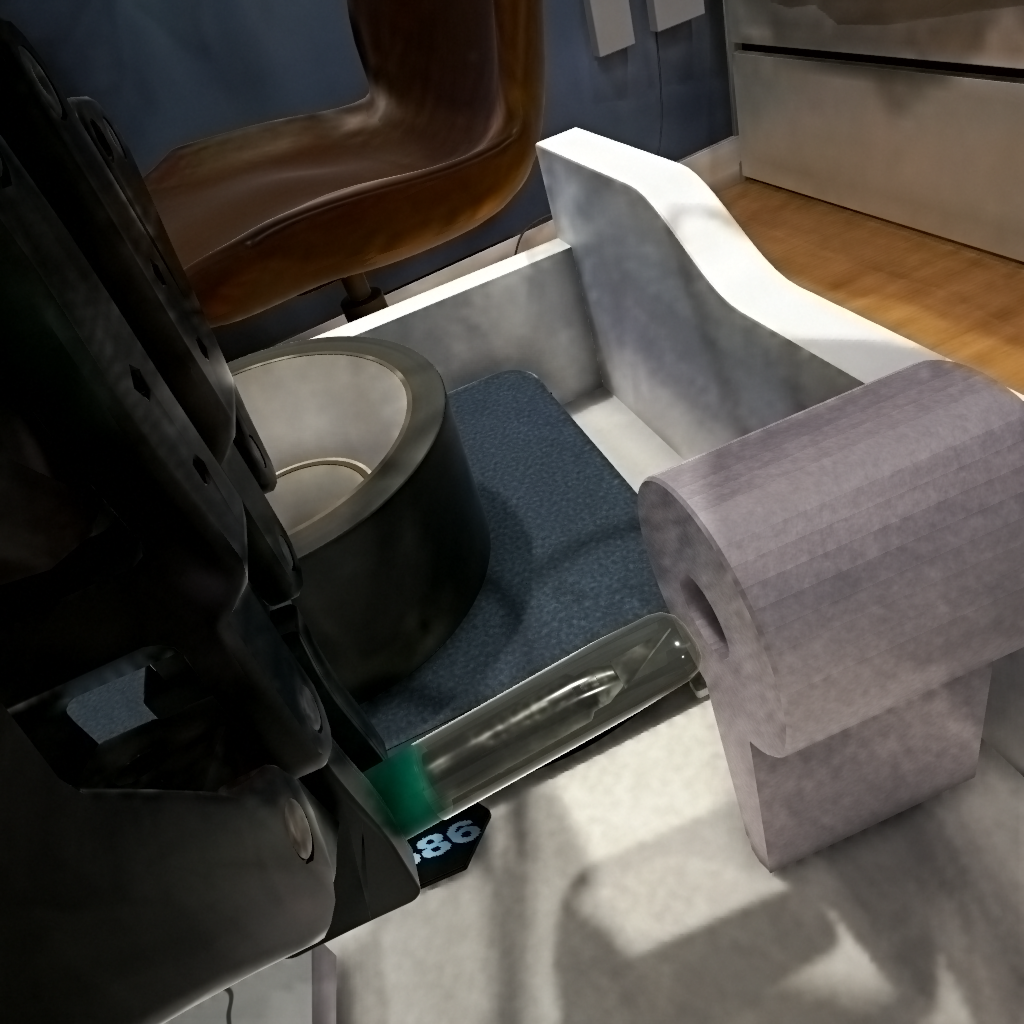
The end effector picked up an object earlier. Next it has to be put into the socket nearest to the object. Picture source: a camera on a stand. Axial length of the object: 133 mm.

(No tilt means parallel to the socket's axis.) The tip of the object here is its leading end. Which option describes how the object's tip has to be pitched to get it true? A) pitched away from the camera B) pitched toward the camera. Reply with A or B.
A
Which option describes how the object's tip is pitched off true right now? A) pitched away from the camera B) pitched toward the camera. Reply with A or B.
B
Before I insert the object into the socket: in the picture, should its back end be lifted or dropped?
Lifted
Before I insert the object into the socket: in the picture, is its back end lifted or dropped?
Dropped
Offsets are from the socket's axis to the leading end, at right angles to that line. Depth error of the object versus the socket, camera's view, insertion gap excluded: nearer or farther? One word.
nearer
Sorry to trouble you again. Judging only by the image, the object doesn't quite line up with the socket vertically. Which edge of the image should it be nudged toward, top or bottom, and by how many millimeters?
Top, 1.8 mm
